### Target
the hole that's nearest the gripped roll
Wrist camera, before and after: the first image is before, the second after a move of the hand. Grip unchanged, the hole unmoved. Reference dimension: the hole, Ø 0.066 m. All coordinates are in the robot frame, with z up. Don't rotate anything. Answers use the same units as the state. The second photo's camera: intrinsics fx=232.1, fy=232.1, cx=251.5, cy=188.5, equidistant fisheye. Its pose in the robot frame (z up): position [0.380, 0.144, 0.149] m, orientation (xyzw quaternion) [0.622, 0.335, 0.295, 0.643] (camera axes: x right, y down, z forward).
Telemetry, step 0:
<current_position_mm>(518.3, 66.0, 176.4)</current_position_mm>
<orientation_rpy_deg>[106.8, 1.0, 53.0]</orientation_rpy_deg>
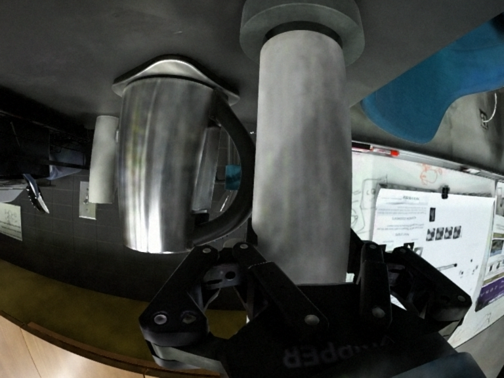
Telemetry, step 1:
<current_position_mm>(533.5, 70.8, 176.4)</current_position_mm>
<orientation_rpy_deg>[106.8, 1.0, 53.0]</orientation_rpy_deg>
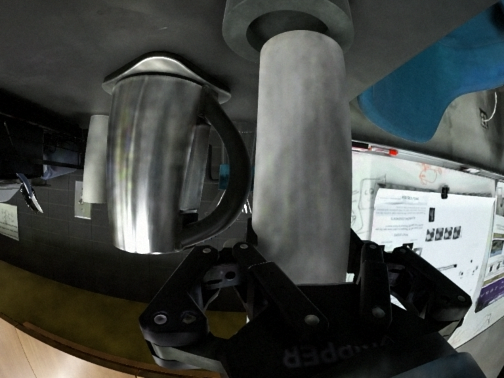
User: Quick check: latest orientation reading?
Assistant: [106.8, 1.0, 53.0]
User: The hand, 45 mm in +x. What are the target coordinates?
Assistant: (578.5, 70.8, 176.4)
